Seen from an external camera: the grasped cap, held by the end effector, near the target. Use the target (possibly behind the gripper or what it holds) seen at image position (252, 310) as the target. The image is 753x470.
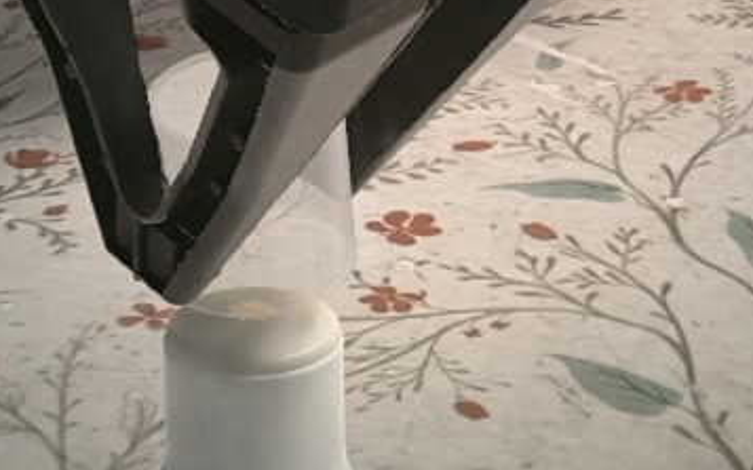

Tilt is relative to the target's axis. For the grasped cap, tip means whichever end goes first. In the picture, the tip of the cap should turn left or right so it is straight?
left
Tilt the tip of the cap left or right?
Left
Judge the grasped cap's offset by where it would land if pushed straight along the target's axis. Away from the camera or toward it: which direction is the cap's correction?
Toward the camera.
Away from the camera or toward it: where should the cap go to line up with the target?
Toward it
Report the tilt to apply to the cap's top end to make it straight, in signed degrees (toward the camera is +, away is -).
-8°
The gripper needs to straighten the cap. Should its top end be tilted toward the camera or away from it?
away
